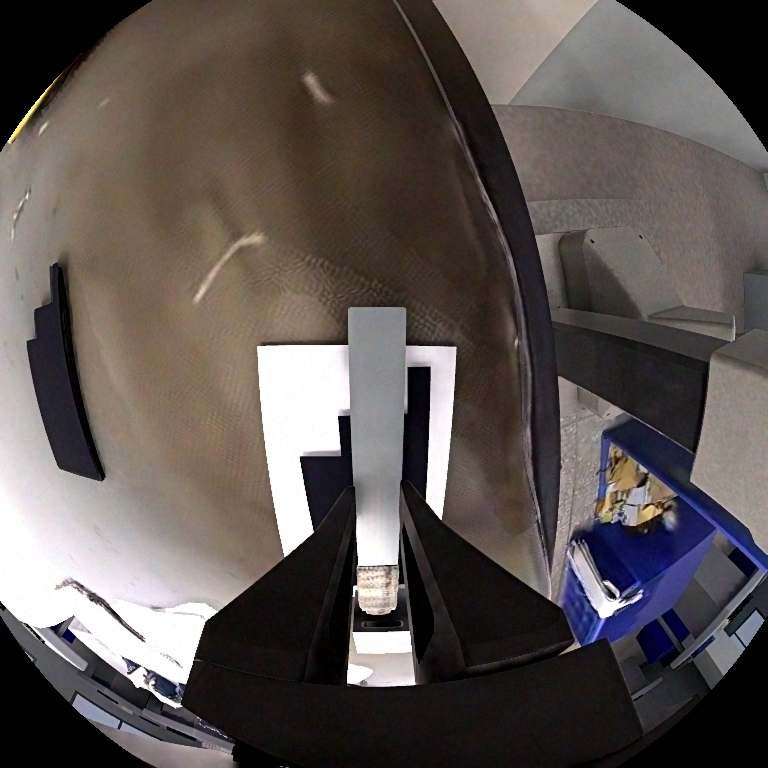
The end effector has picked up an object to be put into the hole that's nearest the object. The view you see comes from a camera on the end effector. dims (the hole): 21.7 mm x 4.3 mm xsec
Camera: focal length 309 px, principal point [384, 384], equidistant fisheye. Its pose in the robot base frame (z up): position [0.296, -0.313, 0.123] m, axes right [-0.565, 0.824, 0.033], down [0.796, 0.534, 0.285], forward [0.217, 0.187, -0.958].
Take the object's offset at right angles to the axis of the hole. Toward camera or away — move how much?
1.7 mm away from the camera.
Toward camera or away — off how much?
1.7 mm toward the camera.
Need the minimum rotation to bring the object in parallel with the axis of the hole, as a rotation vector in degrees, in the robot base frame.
[0, 0, 2]
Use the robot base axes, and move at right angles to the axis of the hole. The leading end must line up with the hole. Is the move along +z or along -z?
-z
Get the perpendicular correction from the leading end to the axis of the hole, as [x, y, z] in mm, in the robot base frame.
[-1.0, 1.4, -1.7]
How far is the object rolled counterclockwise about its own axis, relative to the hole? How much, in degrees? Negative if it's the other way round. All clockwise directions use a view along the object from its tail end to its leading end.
2
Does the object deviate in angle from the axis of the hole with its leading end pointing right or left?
Left
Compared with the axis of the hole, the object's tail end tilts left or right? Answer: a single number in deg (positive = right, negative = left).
2
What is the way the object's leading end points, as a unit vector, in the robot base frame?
[0.83, 0.56, 0.00]
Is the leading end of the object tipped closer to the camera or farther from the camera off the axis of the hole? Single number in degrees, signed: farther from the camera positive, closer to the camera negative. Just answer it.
0
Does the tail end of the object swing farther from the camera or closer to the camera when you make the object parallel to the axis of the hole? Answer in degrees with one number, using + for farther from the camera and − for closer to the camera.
0
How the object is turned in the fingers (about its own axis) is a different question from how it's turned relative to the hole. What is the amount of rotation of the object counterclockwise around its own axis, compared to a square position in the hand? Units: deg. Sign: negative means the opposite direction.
1
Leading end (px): [378, 613]
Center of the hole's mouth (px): [382, 624]
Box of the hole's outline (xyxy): [363, 620, 401, 627]
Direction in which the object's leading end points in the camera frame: [-0.01, 0.96, 0.29]
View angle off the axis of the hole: 29°
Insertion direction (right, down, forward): [0.02, 0.96, 0.29]
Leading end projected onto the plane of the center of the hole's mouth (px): [379, 626]
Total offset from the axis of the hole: 2.4 mm
